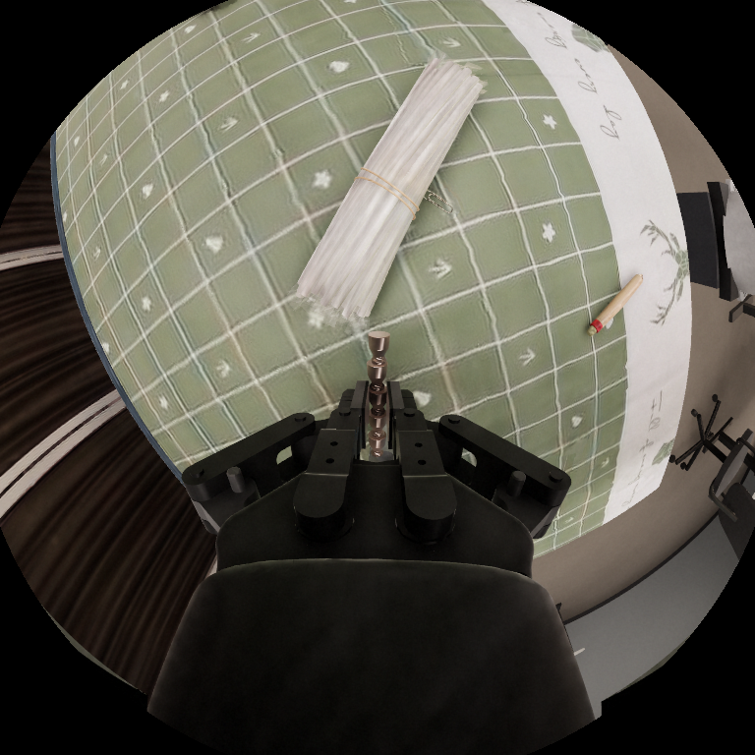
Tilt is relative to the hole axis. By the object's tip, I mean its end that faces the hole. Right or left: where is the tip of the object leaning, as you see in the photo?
right
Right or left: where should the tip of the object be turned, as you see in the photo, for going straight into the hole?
left
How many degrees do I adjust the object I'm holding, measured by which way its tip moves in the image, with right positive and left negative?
-4°
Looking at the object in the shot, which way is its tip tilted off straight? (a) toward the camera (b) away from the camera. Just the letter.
b
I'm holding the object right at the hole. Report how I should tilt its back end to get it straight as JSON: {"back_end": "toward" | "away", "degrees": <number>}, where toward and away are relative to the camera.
{"back_end": "away", "degrees": 3}
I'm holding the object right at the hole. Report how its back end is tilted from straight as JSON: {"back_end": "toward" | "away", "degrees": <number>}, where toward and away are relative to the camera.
{"back_end": "toward", "degrees": 3}
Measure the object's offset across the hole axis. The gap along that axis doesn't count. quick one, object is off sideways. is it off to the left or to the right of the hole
to the left
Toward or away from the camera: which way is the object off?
Toward the camera
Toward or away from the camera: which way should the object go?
Away from the camera
